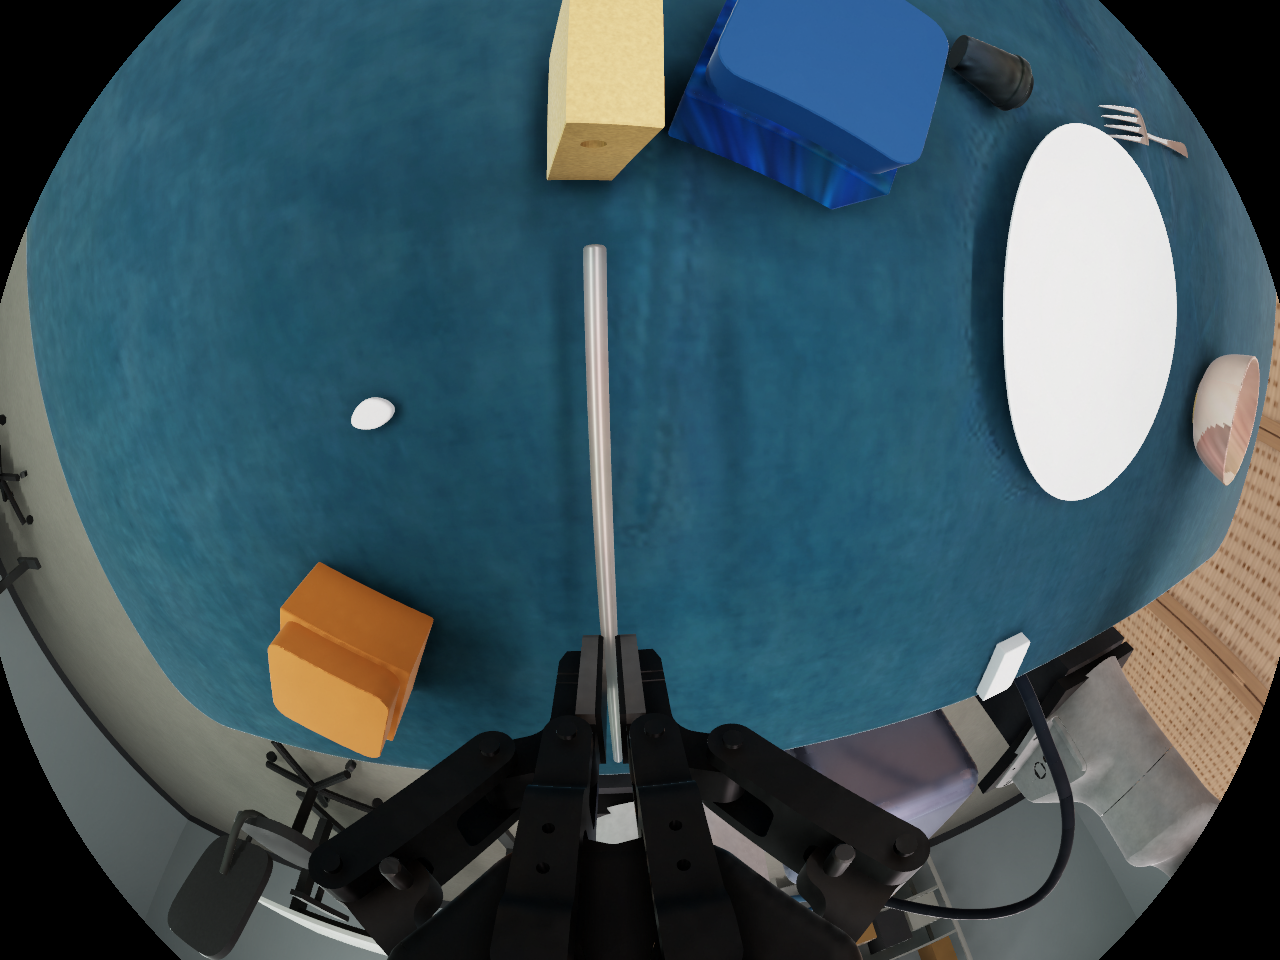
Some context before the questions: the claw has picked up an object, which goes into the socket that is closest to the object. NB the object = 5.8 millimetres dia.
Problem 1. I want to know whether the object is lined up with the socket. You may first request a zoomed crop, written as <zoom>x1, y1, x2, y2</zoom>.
<zoom>370, 100, 710, 440</zoom>
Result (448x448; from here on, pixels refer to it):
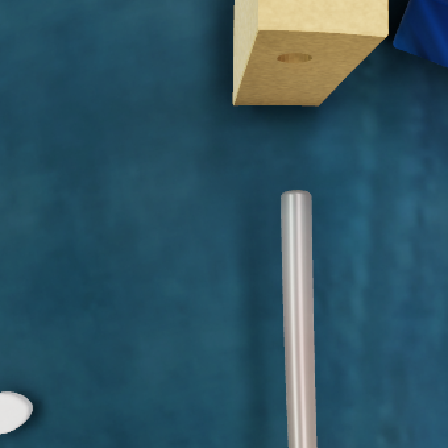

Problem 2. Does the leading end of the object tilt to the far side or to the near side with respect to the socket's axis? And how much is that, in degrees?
7° to the far side

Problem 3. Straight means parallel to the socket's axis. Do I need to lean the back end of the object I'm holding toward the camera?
No.

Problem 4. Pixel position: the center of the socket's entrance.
(294, 58)

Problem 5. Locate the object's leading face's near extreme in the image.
(296, 189)

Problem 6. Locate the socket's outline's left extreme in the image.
(276, 58)

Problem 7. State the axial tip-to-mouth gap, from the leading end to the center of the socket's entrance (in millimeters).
27.5

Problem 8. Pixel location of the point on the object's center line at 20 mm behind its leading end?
(297, 292)

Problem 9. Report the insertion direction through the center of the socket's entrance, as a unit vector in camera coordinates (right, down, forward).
[0.00, -0.91, -0.40]

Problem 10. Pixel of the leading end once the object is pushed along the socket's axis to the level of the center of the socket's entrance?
(295, 60)

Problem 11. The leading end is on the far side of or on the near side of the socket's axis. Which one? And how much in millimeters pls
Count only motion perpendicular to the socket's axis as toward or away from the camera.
1.7 mm to the far side

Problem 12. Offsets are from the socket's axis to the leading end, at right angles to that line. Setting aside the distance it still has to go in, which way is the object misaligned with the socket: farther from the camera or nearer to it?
Farther

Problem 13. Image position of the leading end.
(296, 192)
